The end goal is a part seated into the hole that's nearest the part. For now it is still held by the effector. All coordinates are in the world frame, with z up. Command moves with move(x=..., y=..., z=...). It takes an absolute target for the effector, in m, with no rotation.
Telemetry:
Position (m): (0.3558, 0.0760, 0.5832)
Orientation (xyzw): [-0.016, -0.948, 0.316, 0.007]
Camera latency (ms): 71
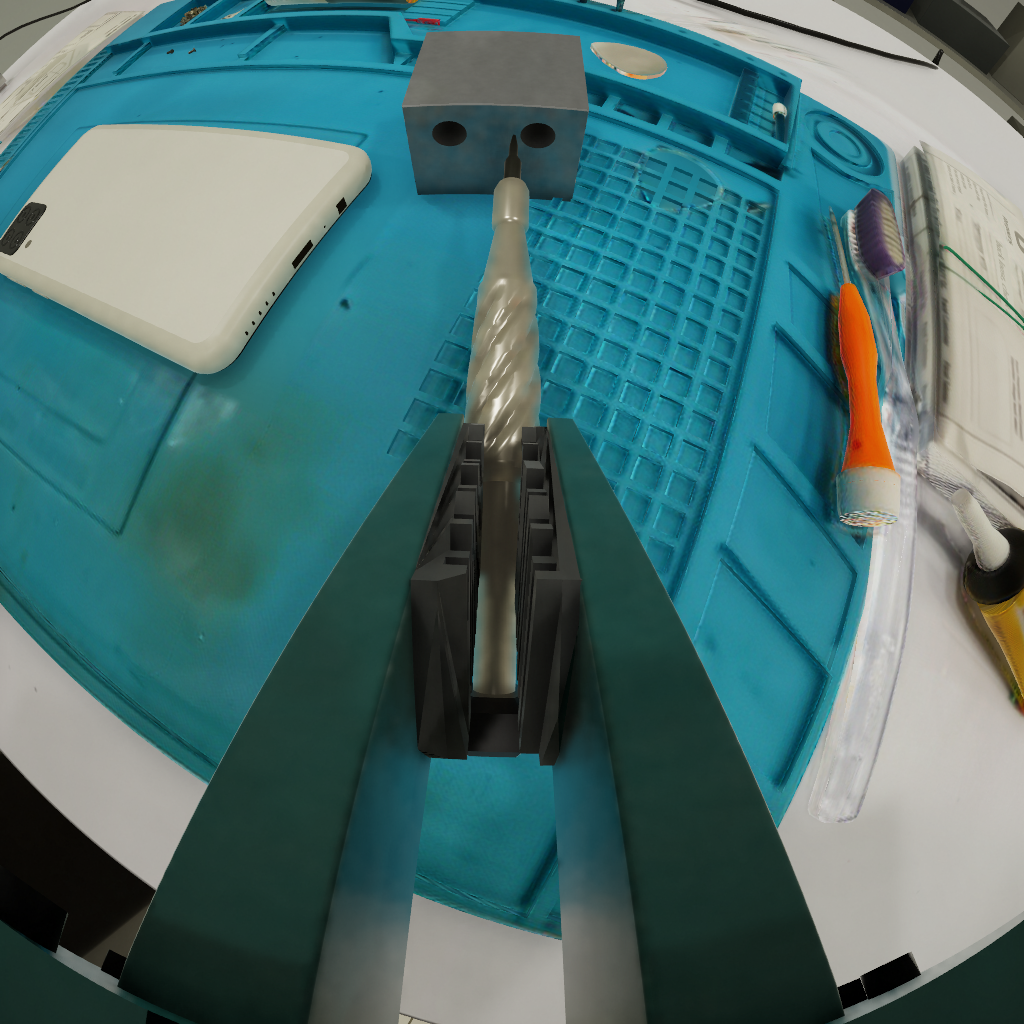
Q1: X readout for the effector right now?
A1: 0.3558
